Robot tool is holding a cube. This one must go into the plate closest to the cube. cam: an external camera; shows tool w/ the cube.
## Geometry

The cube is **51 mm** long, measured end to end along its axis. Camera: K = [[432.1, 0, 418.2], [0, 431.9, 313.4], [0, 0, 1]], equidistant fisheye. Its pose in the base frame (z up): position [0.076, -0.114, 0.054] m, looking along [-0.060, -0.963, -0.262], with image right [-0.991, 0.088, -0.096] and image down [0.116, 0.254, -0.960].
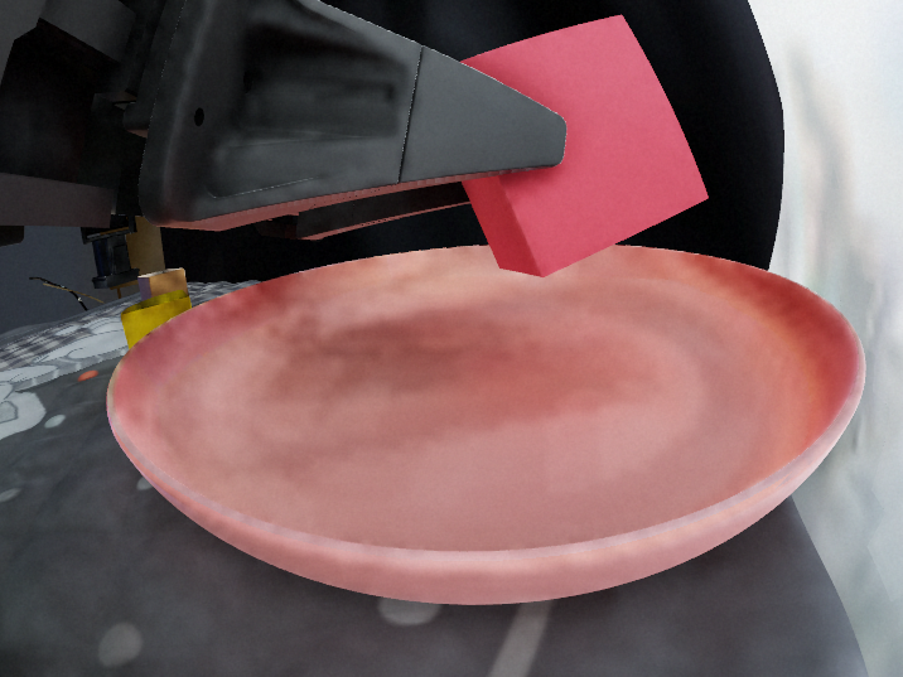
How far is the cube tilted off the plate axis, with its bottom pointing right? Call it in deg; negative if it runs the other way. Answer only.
21
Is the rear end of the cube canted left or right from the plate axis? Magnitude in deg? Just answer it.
left, 21°
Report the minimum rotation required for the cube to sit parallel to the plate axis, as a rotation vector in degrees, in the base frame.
[-8, -19, 0]
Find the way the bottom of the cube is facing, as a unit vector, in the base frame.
[-0.32, 0.14, -0.94]
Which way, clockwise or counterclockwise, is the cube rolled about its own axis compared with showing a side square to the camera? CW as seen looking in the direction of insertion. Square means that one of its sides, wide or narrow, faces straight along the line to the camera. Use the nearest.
counterclockwise
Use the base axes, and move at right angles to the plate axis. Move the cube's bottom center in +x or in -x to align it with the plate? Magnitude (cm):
+x, 3.1 cm
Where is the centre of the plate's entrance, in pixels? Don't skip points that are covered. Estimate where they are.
(481, 286)
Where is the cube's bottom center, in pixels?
(593, 237)
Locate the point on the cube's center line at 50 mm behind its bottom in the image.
(517, 76)
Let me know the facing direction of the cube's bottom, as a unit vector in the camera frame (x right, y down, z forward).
[0.42, 0.90, 0.13]
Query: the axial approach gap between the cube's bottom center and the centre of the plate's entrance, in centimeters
1.3 cm
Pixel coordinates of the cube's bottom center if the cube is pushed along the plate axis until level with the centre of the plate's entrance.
(594, 281)
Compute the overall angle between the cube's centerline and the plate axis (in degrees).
21°
